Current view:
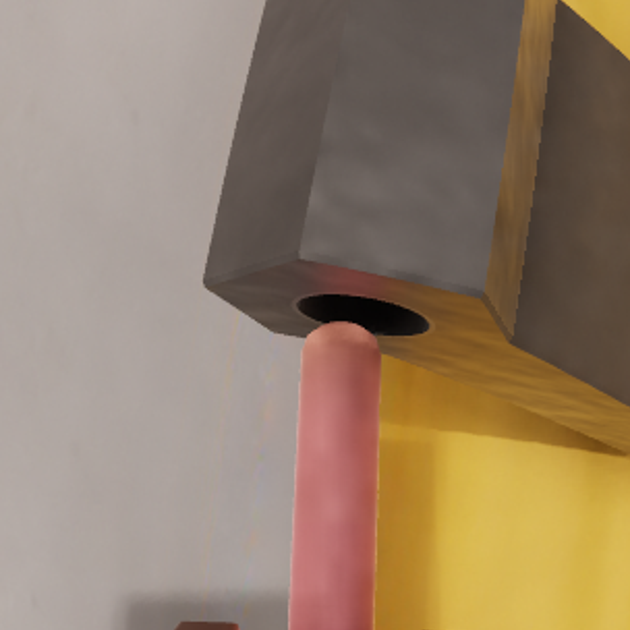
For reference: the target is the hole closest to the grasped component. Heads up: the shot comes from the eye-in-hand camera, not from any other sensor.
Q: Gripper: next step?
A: Tilt the grasped component's tail end 7.2° left and 8.6° away from the camera, pivoting on its leading end. Shift the grasped component 2 mm right. Then guide it straight in.
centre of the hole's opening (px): x=363, y=316
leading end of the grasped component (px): x=342, y=327
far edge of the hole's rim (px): x=359, y=332
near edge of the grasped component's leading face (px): x=343, y=313
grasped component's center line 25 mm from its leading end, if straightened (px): x=293, y=610
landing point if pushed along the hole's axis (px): x=344, y=313
